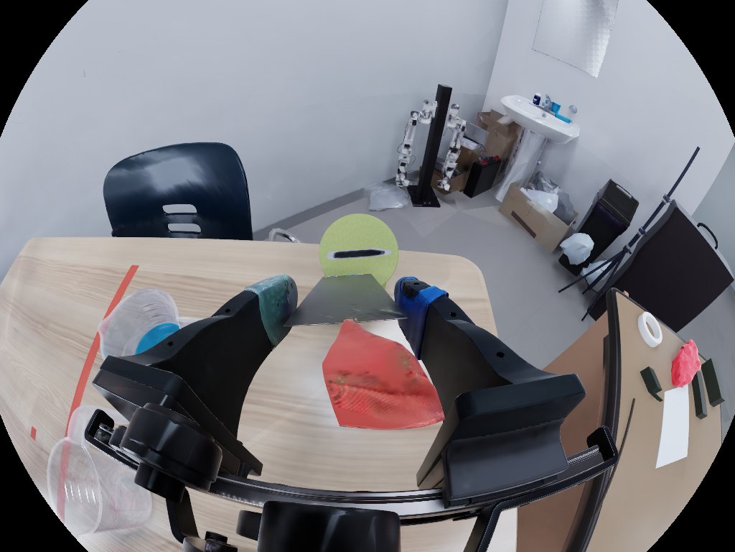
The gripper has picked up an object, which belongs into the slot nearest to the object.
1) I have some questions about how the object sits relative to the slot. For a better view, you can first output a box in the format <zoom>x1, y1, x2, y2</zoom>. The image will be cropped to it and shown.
<zoom>300, 210, 440, 350</zoom>
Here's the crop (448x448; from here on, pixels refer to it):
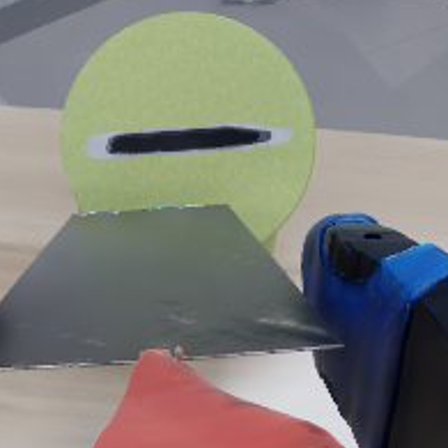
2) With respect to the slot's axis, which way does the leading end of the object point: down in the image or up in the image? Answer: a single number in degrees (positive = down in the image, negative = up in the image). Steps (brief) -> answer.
Leading end at (149, 209)
50 mm back along its center line: (153, 232)
If it were straight, that would be at (148, 229)
The difference has a component of 3.5 px down in the image
At about 4.46 px/mm, that's 3.5 / 4.46 = 0.8 mm
Its rear end leans asin(0.8 / 50) = 1° that way, so its leading end points up in the image
So: -1
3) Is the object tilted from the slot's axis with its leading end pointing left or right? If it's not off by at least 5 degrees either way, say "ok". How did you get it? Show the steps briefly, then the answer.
Leading end at (149, 209)
50 mm back along its center line: (153, 232)
If it were straight, that would be at (148, 229)
The difference has a component of 5.1 px right
At about 4.49 px/mm, that's 5.1 / 4.49 = 1.1 mm
Its rear end leans asin(1.1 / 50) = 1° that way, so its leading end points left
So: ok
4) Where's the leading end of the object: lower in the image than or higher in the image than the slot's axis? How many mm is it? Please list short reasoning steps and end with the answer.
Leading end at (149, 209), slot at (189, 139)
Gap along the axis ≈ 16.4 mm
Pushed straight in, it lands at (149, 205)
Its miss has a component of 65.1 px down in the image
Scale that way ≈ 3.35 px/mm
Offset = 65.1 / 3.35 = 19.4 mm
So: Lower, 19.4 mm
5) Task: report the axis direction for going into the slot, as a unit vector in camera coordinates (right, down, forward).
[-0.07, -0.09, 0.99]
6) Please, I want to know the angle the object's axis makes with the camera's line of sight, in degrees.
6 degrees
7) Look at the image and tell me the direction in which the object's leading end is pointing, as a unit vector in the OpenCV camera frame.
[-0.09, -0.10, 0.99]
